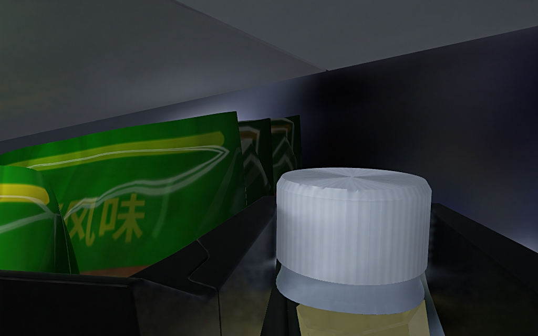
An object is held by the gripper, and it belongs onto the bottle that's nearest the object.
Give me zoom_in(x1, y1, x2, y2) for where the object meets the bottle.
zoom_in(250, 96, 490, 336)
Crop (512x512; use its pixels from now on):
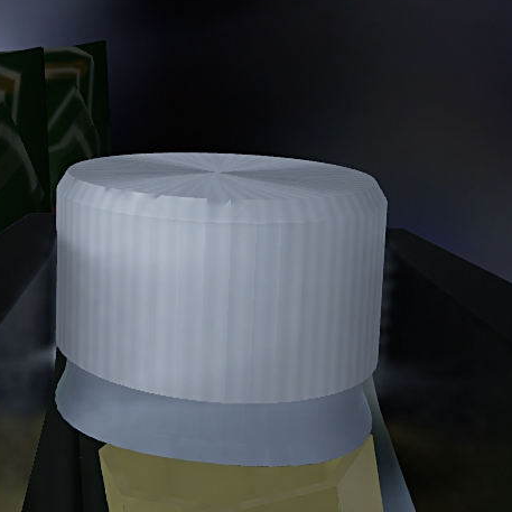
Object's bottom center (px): (209, 391)
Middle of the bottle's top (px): (229, 442)
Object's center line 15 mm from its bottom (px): (213, 268)
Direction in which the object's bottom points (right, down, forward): [-0.01, 0.99, 0.13]
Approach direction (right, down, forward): [0.17, 0.98, 0.09]
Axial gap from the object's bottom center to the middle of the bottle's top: 5.4 mm
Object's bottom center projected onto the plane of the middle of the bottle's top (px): (216, 434)
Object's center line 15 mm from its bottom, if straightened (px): (189, 269)
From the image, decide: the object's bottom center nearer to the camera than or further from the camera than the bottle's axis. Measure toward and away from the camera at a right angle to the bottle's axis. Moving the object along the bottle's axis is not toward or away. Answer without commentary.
Further
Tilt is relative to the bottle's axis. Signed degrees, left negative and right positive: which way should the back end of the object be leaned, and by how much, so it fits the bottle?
-11°
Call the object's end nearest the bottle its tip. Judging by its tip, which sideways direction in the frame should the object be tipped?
Right
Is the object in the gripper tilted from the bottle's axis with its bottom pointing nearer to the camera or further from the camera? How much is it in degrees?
1° further
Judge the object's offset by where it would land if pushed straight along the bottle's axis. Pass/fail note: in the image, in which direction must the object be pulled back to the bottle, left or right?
Right
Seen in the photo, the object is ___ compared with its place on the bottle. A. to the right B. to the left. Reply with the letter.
B
